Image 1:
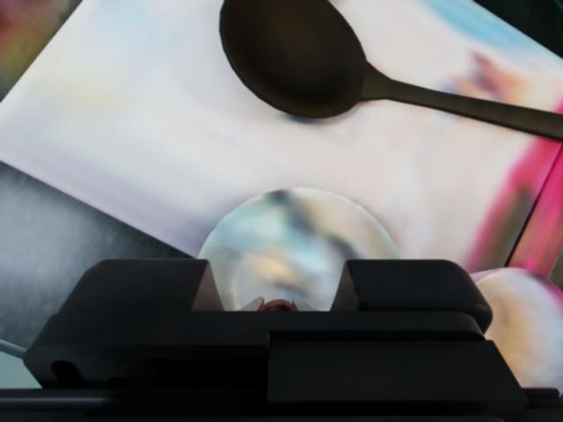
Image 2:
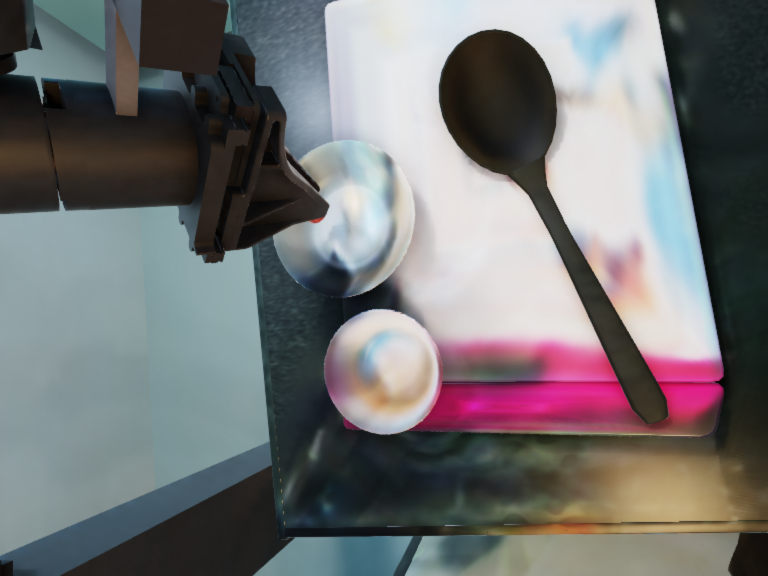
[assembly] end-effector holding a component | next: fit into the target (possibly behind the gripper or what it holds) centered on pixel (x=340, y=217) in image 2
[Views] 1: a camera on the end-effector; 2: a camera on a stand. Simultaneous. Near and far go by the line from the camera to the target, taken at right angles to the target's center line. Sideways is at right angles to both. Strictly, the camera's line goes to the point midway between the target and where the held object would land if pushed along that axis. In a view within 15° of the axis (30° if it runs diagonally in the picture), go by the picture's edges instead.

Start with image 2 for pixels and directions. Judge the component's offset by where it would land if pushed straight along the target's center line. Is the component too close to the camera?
No.
